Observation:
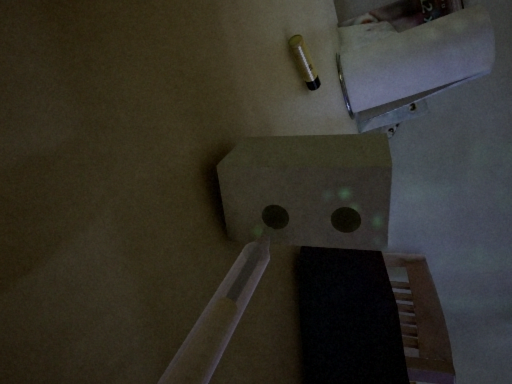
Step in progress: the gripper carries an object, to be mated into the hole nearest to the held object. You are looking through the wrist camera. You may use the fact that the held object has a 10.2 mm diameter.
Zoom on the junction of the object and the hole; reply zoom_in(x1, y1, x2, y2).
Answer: zoom_in(200, 160, 350, 310)
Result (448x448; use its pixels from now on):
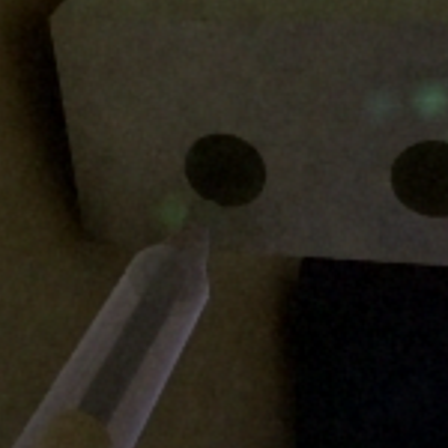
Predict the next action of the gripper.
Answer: Swing the object's tail end 3° right, pivoting on its leading end. Then push it straight in.
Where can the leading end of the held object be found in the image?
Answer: (206, 215)
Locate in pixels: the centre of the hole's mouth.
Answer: (224, 170)
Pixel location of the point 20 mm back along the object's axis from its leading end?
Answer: (158, 299)
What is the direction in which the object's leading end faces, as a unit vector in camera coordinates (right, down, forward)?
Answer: [0.31, -0.40, 0.86]
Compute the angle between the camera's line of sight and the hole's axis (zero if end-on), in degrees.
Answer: 33
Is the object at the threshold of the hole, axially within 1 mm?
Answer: No
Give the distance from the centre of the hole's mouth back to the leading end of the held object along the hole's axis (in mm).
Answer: 12.9
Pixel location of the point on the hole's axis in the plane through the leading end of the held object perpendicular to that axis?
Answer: (203, 218)
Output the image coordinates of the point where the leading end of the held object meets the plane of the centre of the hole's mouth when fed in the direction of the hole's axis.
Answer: (226, 168)
